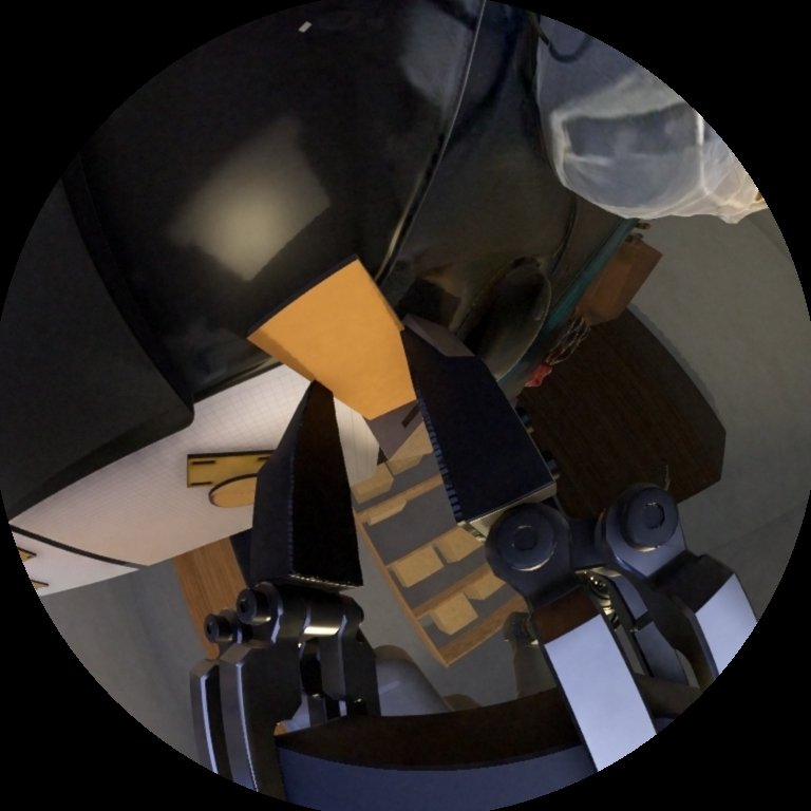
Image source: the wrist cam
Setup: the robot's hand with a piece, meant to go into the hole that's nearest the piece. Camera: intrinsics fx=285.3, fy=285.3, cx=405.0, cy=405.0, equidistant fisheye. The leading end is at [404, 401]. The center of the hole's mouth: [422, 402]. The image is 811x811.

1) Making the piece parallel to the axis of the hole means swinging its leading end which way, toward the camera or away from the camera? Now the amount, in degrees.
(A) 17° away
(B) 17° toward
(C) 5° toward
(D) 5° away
B

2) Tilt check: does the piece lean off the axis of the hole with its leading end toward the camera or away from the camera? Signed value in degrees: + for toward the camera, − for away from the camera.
-17
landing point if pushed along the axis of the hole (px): [432, 402]
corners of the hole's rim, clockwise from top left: [440, 373], [445, 379], [404, 428], [401, 422]

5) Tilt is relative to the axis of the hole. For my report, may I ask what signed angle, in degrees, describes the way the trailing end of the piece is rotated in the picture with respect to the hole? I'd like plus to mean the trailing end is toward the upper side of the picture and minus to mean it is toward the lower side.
+22°

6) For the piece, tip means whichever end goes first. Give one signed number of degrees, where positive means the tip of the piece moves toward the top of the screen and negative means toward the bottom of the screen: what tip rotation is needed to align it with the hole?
22
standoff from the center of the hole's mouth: 1.85 cm

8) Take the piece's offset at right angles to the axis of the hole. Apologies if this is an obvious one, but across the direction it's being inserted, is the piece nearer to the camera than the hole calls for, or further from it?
nearer

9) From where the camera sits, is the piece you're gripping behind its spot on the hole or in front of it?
In front

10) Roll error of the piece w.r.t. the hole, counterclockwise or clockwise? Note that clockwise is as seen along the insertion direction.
clockwise

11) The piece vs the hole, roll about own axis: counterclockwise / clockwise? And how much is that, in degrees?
clockwise, 13°
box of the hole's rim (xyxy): [401, 373, 445, 428]
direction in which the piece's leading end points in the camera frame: [0.38, 0.37, 0.85]
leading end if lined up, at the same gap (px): [393, 401]
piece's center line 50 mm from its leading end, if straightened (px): [280, 399]
